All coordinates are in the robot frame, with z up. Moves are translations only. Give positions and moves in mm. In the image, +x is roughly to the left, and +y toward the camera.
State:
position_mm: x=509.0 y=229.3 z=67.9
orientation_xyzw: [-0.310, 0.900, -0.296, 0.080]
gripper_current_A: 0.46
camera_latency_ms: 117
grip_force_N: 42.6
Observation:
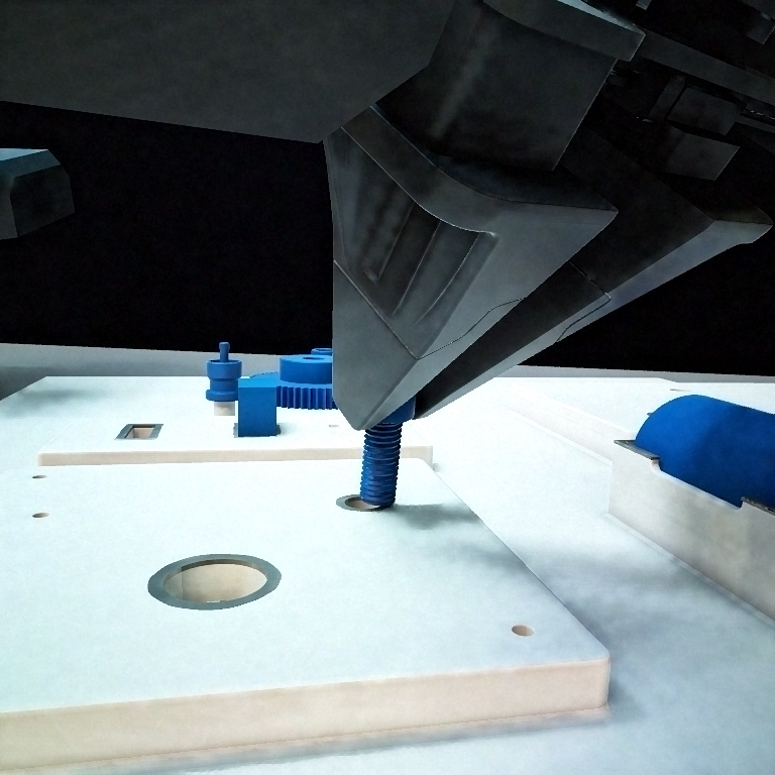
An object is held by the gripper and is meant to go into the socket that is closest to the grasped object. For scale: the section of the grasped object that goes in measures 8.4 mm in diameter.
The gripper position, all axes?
x=509.0 y=229.3 z=67.9
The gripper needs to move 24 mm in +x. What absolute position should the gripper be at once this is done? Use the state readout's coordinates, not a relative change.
x=533.0 y=229.3 z=67.9
